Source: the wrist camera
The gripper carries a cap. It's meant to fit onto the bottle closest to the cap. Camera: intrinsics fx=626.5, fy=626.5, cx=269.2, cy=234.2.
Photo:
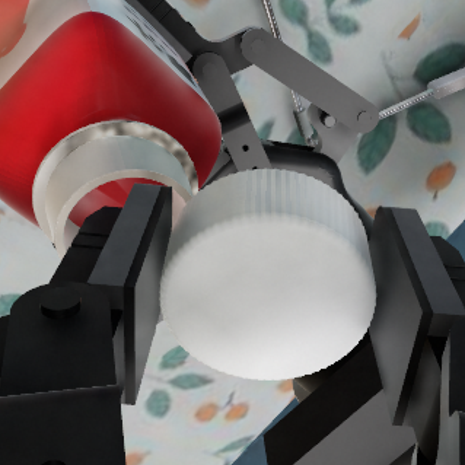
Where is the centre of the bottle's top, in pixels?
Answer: (130, 234)
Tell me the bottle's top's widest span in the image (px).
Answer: 146
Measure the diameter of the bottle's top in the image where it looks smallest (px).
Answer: 118
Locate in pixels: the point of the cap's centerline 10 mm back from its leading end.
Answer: (267, 285)
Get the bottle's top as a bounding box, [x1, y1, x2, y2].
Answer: [54, 170, 199, 290]
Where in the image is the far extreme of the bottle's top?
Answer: (156, 283)
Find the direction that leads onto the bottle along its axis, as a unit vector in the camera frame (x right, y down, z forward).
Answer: [-0.34, -0.55, 0.76]
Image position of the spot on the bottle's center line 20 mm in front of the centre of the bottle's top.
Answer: (146, 288)
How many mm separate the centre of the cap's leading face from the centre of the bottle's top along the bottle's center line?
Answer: 24.1 mm
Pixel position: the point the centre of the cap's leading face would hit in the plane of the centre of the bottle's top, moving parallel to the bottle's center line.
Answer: (233, 195)
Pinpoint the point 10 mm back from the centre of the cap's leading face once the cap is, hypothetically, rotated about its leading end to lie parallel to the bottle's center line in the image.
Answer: (285, 284)
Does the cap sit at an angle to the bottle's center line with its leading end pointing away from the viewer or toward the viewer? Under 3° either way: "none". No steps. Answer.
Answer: away
